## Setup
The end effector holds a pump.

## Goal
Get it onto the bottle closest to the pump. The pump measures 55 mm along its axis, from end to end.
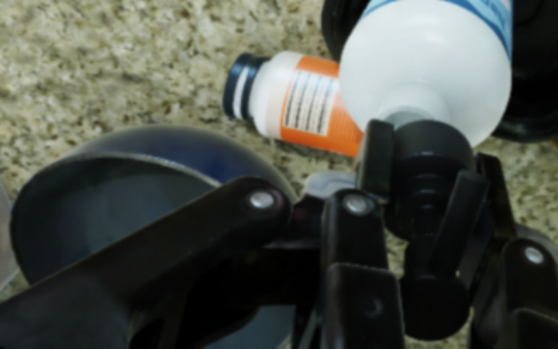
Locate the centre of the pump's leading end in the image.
[426, 162]
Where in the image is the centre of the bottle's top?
[408, 137]
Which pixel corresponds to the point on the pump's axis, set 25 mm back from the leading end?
[427, 216]
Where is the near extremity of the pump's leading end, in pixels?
[436, 119]
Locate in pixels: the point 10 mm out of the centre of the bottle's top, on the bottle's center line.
[402, 156]
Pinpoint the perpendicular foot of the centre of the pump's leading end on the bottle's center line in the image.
[396, 178]
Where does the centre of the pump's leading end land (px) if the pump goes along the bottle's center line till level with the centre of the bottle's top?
[435, 121]
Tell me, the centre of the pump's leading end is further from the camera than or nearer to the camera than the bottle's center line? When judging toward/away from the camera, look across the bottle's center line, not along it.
nearer
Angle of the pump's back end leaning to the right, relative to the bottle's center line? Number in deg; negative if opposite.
6.8
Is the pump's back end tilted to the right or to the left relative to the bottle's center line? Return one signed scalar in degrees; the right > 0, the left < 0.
6.8
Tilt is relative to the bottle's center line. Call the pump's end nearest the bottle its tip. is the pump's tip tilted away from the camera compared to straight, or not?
yes
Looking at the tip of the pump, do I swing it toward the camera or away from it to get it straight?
Toward
